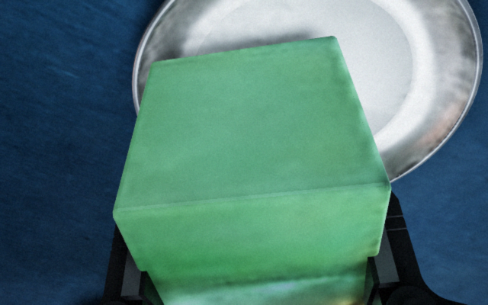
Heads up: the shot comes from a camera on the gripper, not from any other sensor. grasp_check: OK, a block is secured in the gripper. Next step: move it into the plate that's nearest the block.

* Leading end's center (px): (250, 122)
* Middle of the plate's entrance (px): (302, 109)
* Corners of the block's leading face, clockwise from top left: (147, 52), (336, 34), (330, 176), (187, 186)
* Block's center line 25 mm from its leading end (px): (250, 165)
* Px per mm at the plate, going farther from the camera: 1.8
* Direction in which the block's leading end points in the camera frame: [0.01, -0.68, 0.73]
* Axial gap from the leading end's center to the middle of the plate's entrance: 0.0063 m
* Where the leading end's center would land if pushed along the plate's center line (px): (250, 111)

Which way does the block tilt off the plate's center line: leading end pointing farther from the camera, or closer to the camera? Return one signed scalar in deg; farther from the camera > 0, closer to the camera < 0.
5

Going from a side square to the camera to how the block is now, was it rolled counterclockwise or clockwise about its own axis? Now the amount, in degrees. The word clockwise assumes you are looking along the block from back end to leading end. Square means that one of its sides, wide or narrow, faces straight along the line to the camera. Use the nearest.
5 deg counterclockwise
